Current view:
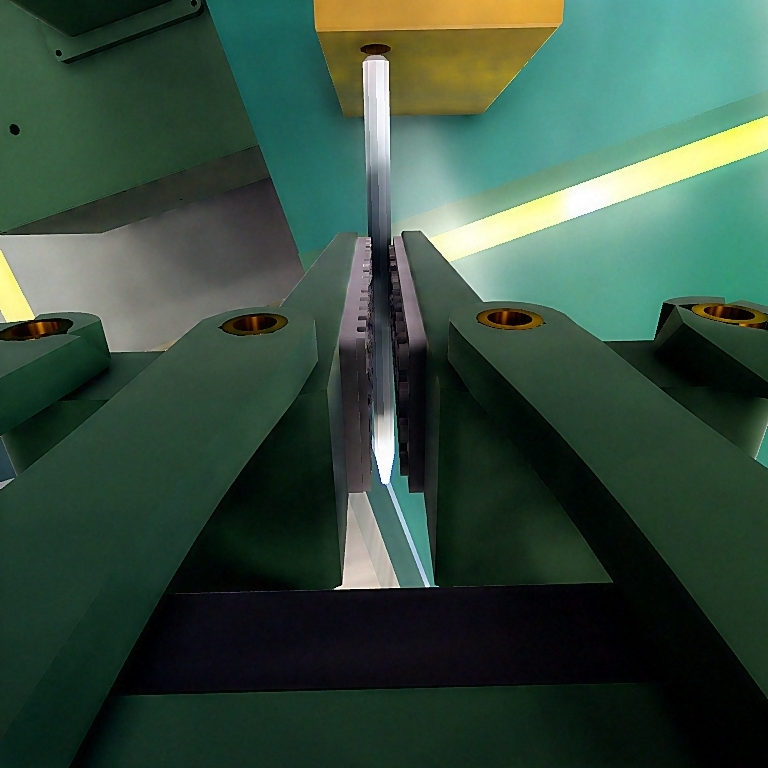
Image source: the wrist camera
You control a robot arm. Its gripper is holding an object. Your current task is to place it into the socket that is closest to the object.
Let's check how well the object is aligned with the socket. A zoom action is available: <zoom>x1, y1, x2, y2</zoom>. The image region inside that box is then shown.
<zoom>300, 0, 500, 200</zoom>
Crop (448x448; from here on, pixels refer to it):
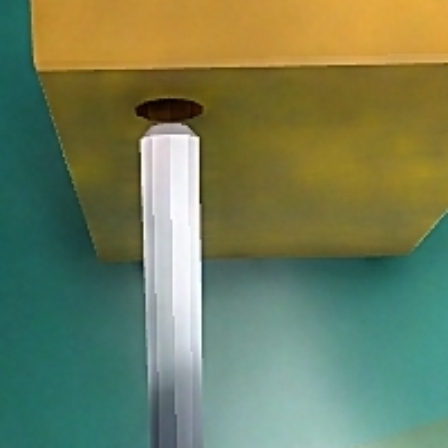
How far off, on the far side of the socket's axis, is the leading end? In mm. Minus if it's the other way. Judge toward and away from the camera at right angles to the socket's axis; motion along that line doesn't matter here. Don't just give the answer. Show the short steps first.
Leading end at (169, 127), socket at (169, 110)
Gap along the axis ≈ 2.6 mm
Pushed straight in, it lands at (168, 94)
Its miss has a component of 15.8 px closer to the camera
Scale that way ≈ 3.74 px/mm
Offset = 15.8 / 3.74 = 4.2 mm
Answer: -4.2
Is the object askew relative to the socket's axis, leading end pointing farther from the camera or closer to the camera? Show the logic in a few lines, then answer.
If it were straight, the object would be seen about 74° from end-on
It's seen about 81° from end-on
Its back end leans 81 - 74 = 7° farther from the camera, so its leading end points closer to the camera
Answer: closer
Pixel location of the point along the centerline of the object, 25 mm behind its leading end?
(176, 422)
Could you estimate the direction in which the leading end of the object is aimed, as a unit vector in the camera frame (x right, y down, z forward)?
[-0.02, -0.92, -0.39]
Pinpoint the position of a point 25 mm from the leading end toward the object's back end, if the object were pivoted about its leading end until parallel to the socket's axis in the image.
(175, 421)
